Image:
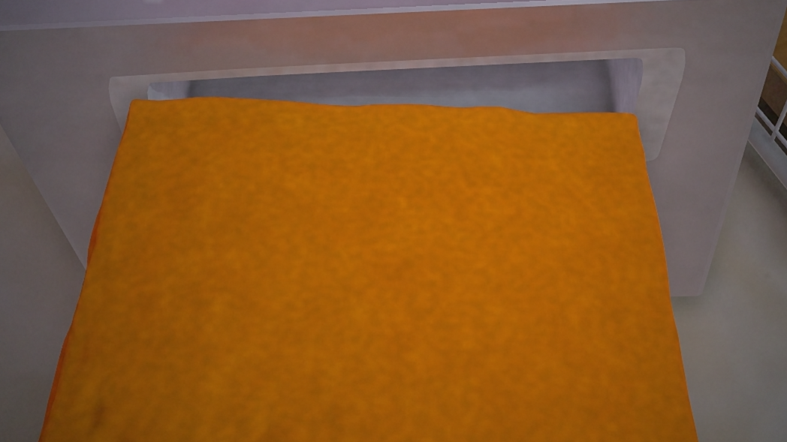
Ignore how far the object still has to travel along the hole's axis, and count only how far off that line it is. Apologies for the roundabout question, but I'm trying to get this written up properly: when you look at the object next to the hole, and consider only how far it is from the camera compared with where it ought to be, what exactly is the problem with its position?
It's too close to the camera
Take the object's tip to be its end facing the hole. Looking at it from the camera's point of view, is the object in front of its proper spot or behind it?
front
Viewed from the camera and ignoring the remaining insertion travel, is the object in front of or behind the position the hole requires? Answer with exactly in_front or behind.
in_front
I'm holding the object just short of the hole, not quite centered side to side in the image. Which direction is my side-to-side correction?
Rightward.
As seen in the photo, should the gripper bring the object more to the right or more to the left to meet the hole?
It should bring it more to the right.
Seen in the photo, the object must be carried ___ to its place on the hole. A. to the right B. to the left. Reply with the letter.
A
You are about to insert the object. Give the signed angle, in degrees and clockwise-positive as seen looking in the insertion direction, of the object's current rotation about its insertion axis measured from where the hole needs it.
+7°
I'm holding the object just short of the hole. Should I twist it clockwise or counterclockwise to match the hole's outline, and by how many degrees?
Counterclockwise, 7 degrees.
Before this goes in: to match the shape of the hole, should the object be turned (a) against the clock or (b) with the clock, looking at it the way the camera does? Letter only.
a
